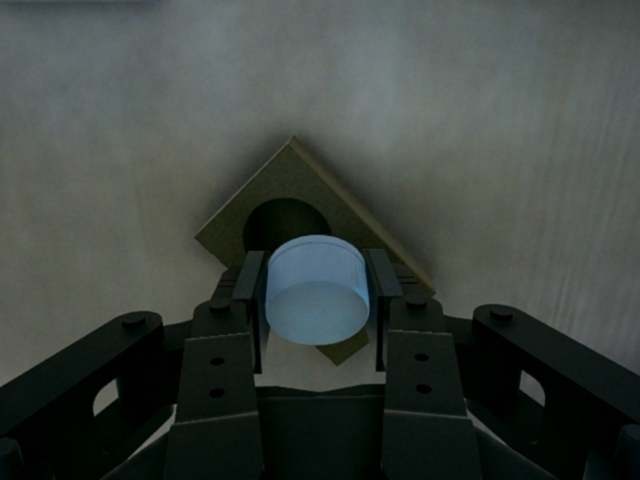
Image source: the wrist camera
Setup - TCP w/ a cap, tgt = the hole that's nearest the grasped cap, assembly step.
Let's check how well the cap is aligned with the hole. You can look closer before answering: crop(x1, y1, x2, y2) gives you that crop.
crop(220, 40, 530, 350)
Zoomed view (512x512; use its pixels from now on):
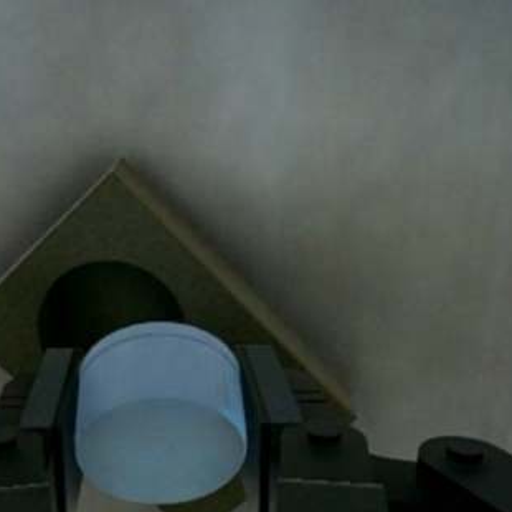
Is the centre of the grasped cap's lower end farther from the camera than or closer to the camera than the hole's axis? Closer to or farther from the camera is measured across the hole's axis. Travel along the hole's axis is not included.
Closer
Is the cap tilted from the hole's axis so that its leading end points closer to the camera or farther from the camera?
Closer
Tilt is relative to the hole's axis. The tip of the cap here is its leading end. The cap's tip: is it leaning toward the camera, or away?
toward
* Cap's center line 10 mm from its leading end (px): [160, 421]
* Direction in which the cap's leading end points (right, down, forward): [-0.02, -0.68, 0.74]
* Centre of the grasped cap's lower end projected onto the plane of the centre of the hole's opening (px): [170, 331]
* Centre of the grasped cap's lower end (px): [159, 381]
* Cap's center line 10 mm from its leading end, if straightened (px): [154, 406]
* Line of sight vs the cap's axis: 46°
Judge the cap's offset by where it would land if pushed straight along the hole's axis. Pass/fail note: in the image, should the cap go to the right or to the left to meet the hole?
To the left
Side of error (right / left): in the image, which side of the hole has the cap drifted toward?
Right
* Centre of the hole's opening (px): [111, 331]
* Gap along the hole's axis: 23 mm
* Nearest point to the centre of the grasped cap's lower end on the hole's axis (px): [92, 380]
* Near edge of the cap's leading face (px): [184, 323]
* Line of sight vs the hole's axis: 25°
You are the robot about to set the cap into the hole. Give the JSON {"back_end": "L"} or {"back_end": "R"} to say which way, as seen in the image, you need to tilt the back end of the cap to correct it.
{"back_end": "L"}
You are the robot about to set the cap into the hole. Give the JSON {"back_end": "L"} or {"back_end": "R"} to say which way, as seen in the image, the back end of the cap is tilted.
{"back_end": "R"}
